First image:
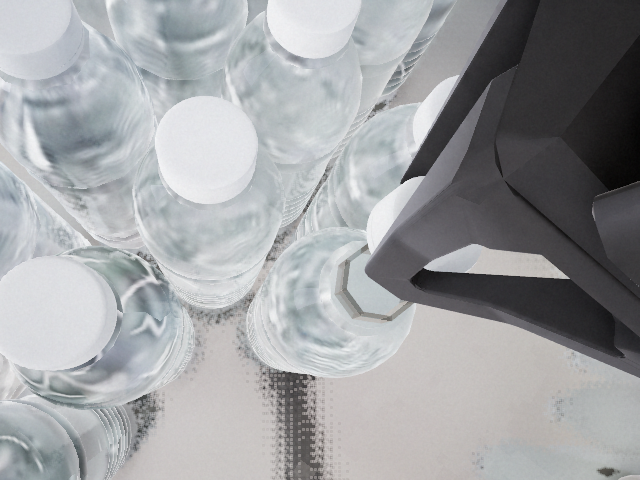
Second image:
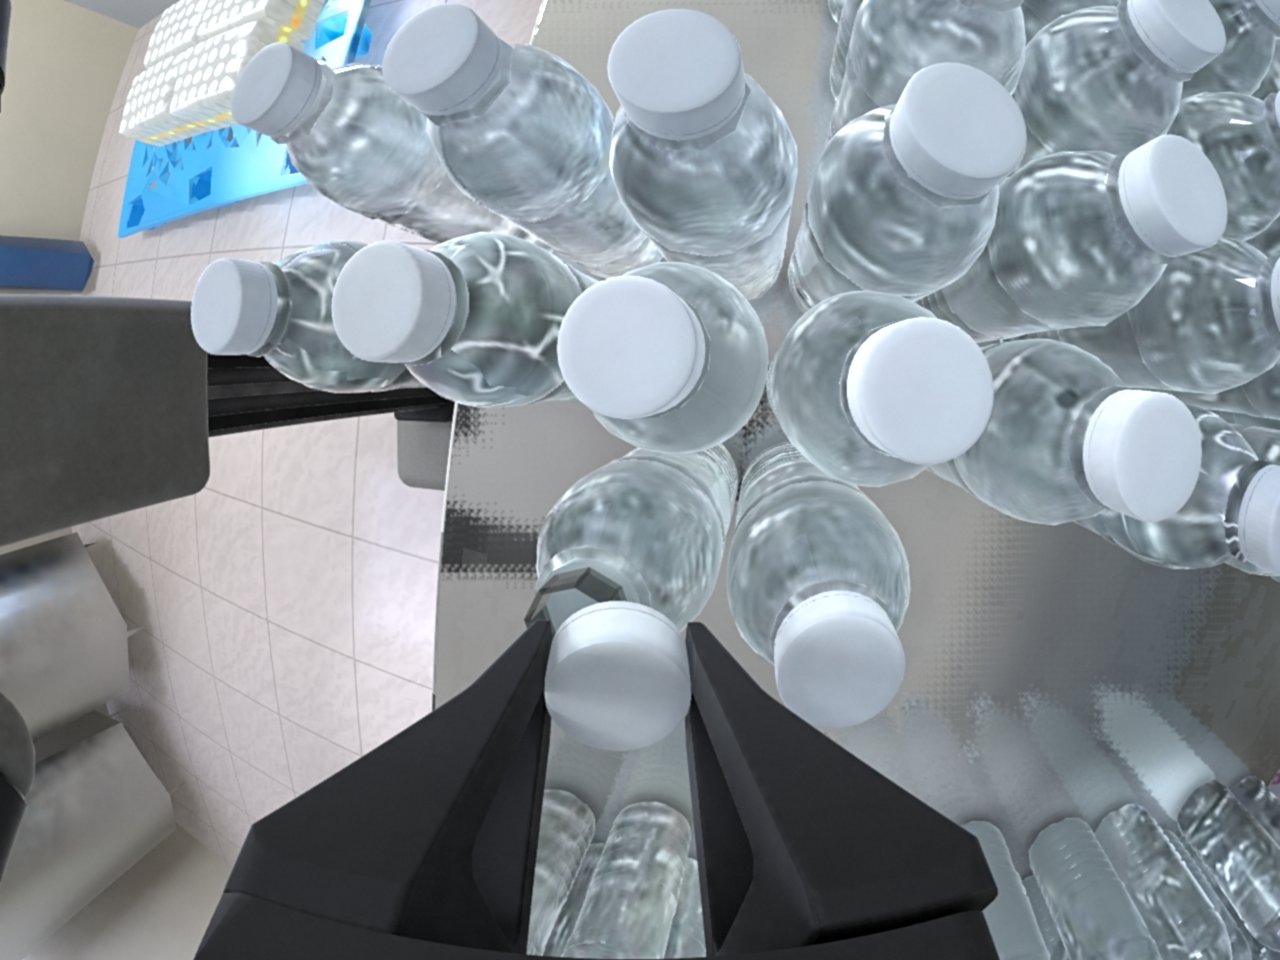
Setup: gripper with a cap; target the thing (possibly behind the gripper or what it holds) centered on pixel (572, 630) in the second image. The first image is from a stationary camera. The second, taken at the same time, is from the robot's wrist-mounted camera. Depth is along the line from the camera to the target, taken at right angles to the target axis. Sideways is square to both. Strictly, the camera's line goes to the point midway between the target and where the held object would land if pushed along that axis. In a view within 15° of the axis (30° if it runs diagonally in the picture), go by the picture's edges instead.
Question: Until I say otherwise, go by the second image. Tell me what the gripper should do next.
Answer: Swing the cap's back end 12.5° left and 8.3° toward the top of the picture, pivoting on its leading end. Move the cap 12.2 mm left and 2.2 mm toward the top of the picture. Then guide it straight on.
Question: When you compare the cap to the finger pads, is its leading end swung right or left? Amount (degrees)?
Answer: 0.0°
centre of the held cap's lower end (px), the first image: (411,241)
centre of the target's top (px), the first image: (380,280)
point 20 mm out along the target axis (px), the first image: (403,270)
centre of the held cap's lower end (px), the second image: (618,658)
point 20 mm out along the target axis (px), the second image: (540,671)
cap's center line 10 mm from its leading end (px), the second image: (617,687)
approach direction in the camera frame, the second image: [0.20, -0.17, 0.96]
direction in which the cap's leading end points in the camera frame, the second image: [-0.02, -0.31, 0.95]
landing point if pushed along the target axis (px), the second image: (626,644)
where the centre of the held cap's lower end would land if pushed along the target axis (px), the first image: (403,246)
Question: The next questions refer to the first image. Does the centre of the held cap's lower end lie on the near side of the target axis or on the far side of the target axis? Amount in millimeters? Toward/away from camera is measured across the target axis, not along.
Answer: far side, 11.2 mm
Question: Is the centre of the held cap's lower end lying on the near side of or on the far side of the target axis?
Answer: far side
